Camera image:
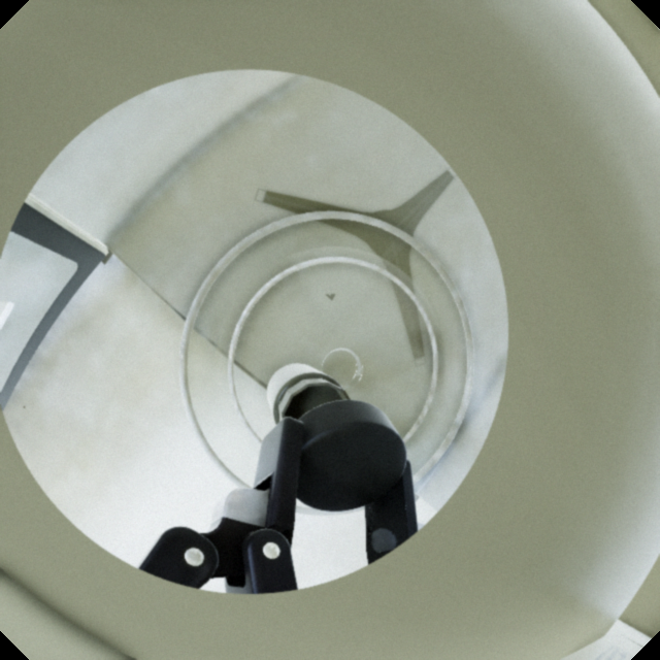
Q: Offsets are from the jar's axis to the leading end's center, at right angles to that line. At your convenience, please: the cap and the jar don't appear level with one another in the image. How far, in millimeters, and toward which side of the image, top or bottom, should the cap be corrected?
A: Toward the top, 1.4 mm

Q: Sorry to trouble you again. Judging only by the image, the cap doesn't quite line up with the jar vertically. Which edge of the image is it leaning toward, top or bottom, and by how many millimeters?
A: Bottom, 1.4 mm

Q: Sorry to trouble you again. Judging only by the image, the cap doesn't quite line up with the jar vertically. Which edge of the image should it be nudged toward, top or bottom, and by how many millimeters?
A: Top, 1.4 mm

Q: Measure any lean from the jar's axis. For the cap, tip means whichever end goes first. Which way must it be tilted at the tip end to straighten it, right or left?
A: left

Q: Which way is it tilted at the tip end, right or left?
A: right

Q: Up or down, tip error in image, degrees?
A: Up 18°

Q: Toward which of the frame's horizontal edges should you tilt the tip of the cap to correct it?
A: Toward the bottom edge
